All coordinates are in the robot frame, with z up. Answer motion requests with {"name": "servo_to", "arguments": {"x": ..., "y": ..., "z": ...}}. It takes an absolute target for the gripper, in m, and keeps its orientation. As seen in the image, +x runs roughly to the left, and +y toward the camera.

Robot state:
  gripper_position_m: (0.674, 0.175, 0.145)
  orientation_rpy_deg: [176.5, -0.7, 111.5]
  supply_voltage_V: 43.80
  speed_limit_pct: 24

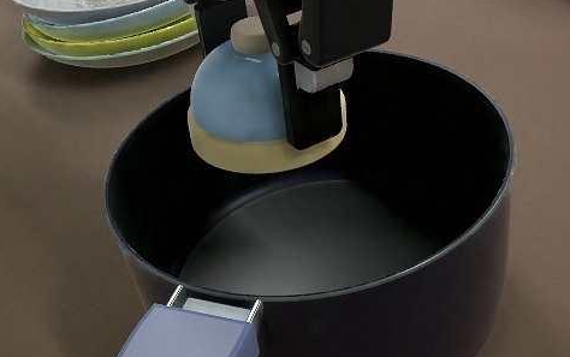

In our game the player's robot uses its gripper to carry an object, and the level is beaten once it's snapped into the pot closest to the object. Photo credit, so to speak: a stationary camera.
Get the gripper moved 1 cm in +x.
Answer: {"name": "servo_to", "arguments": {"x": 0.684, "y": 0.175, "z": 0.145}}
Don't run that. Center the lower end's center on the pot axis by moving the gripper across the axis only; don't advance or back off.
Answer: {"name": "servo_to", "arguments": {"x": 0.662, "y": 0.180, "z": 0.145}}
